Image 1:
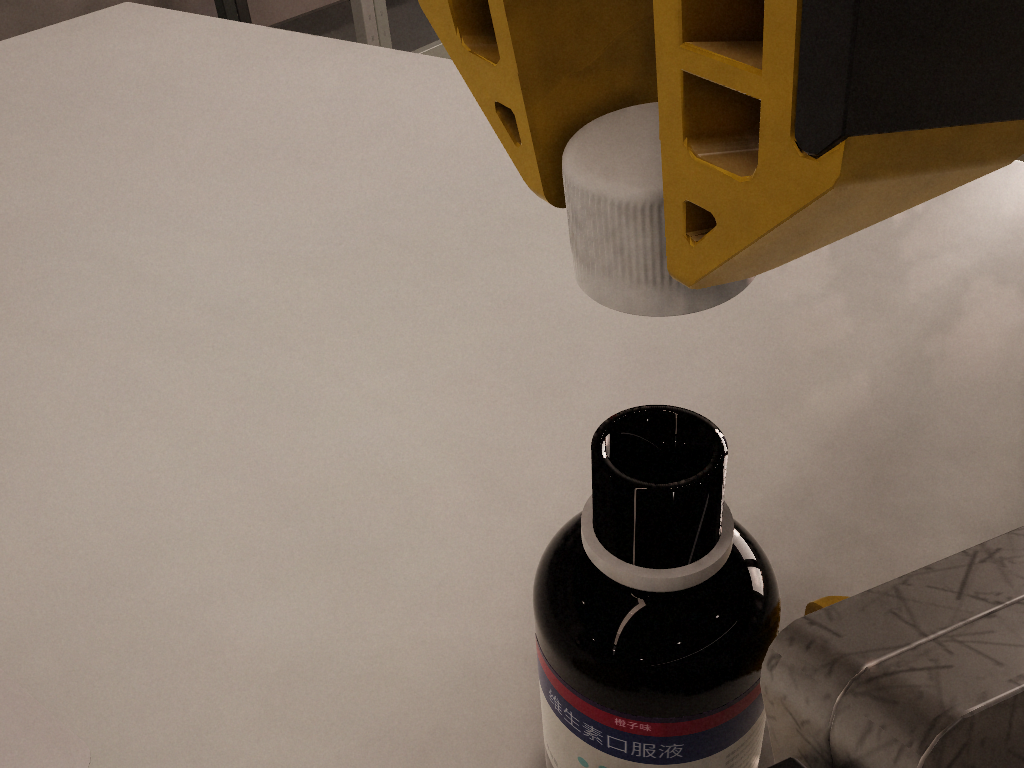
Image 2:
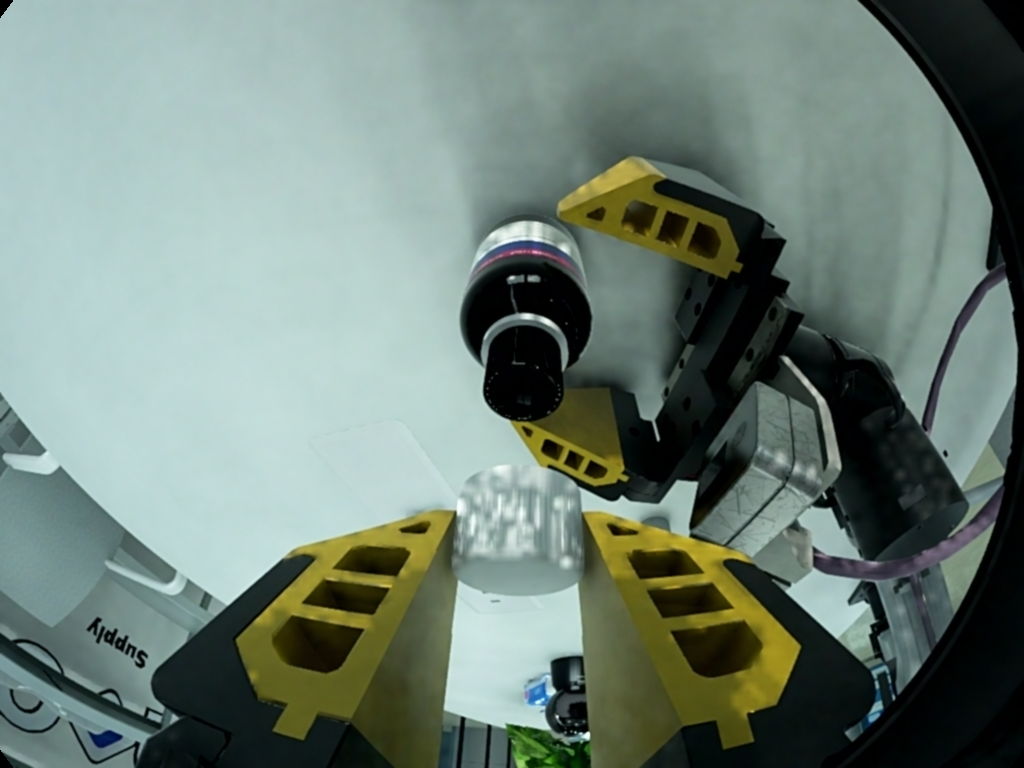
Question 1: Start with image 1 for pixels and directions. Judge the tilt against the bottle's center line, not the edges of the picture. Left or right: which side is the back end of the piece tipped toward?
Left

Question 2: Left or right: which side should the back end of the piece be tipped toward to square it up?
Right

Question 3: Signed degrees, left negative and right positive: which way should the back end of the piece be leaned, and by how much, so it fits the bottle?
+4°

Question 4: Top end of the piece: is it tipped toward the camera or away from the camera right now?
toward

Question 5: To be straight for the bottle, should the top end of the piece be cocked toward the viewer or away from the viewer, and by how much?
Away from the viewer, 4°
